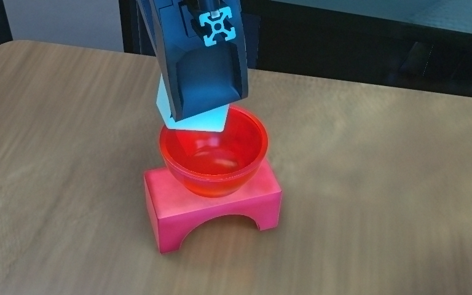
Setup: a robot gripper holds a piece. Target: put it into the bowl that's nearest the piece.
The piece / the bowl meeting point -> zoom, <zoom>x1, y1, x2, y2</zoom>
<zoom>60, 5, 350, 295</zoom>
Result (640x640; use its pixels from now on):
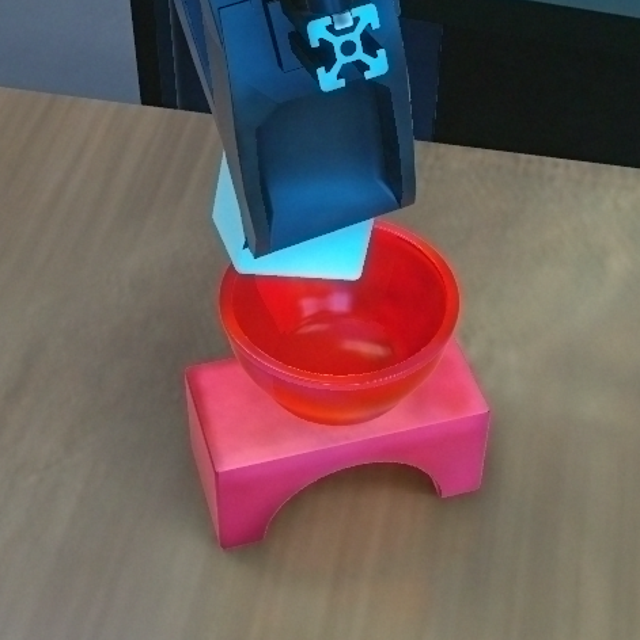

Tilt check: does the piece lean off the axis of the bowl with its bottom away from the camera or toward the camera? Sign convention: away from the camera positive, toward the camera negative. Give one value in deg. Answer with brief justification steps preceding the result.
If it were straight, the piece would be seen about 47° from end-on
It's seen about 66° from end-on
Its tail end leans 66 - 47 = 19° away from the camera, so its bottom points toward the camera
=> -19

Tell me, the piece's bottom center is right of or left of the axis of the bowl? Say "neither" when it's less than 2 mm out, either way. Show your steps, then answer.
Bottom at (284, 250), bowl at (339, 294)
Gap along the axis ≈ 13.8 mm
Pushed straight in, it lands at (285, 302)
Its miss has a component of 54.8 px left
Scale that way ≈ 5.13 px/mm
Offset = 54.8 / 5.13 = 10.7 mm
=> Left

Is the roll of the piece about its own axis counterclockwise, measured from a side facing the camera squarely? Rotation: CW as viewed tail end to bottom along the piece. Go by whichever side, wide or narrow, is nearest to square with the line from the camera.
Yes

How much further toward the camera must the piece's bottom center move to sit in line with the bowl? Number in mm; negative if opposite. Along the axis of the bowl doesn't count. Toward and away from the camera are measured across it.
-2.3

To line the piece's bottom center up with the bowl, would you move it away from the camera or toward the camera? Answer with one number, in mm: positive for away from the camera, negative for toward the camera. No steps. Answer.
2.3

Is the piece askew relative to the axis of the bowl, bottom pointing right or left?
Left
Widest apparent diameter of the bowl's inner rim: 216 px
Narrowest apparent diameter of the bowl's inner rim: 152 px
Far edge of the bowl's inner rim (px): (338, 221)
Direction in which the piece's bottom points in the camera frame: [-0.21, 0.88, 0.43]
